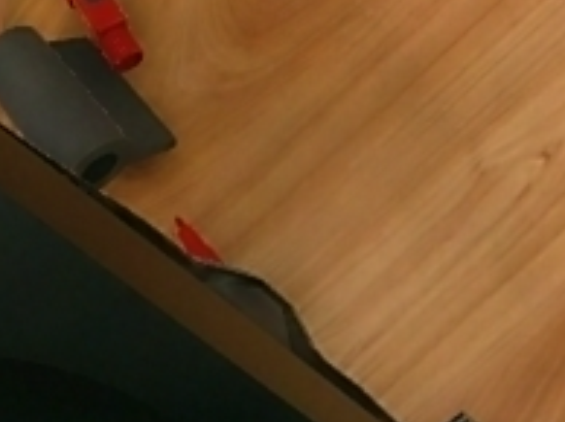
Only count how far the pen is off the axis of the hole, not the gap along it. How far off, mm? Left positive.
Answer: -8 mm
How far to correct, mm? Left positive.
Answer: 8 mm
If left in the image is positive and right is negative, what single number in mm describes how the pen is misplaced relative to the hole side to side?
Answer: -8 mm
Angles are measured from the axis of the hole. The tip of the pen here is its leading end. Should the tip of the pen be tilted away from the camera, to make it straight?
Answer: No
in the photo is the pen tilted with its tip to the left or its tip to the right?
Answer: right
